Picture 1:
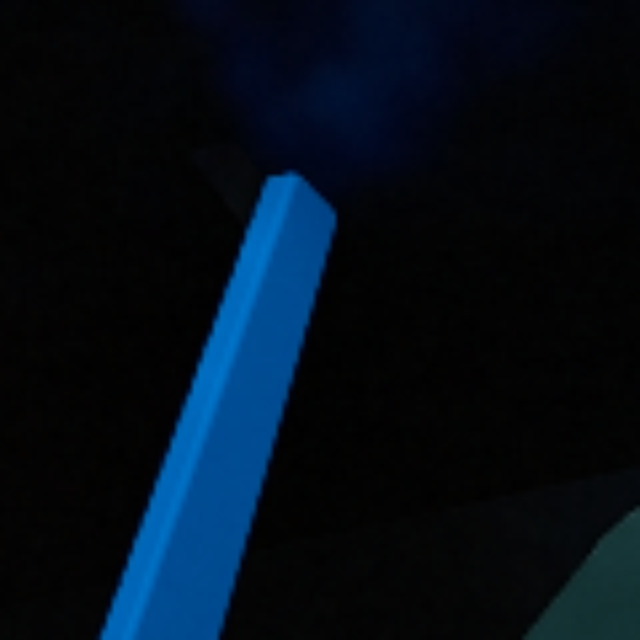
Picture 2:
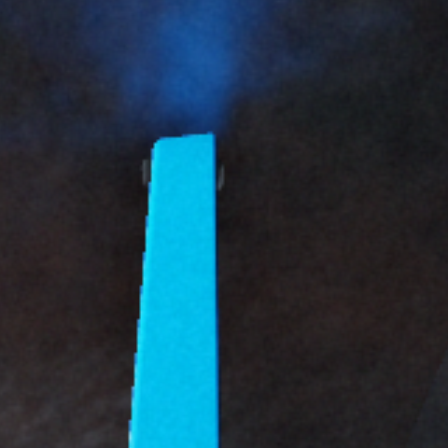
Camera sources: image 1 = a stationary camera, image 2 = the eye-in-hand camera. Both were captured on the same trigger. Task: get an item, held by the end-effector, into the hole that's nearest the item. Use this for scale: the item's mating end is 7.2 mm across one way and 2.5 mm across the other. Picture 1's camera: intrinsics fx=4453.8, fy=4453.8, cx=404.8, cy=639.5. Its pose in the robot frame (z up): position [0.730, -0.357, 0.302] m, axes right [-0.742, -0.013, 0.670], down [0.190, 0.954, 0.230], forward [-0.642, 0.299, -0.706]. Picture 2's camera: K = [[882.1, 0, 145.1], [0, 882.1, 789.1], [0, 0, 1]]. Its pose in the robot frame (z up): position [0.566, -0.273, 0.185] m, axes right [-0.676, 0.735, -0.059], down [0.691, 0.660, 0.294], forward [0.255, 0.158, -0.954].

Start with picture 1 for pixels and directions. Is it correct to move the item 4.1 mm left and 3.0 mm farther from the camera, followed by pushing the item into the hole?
No. Tilt the item's tail end 3° right and 4° closer to the camera, pivoting on its leading end. Turn it 3° counterclockwise, as seen from its tail end. Then make that move, and slide it straight in.
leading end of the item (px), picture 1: (305, 190)
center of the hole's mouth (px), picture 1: (241, 187)
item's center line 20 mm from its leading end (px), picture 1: (229, 427)
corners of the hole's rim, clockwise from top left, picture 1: (187, 151), (234, 139), (295, 223), (249, 235)
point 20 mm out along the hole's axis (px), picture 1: (183, 413)
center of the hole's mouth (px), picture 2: (182, 174)
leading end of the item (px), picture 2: (185, 141)
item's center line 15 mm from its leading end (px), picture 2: (180, 283)
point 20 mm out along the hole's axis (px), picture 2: (172, 342)
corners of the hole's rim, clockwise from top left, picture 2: (141, 157), (224, 159), (222, 191), (143, 189)
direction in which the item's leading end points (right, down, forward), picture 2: [0.04, -0.99, 0.13]
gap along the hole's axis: 1.6 mm
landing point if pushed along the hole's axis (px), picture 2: (186, 128)
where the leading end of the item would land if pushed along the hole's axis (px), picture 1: (309, 173)
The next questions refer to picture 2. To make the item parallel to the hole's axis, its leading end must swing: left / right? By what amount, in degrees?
1° right
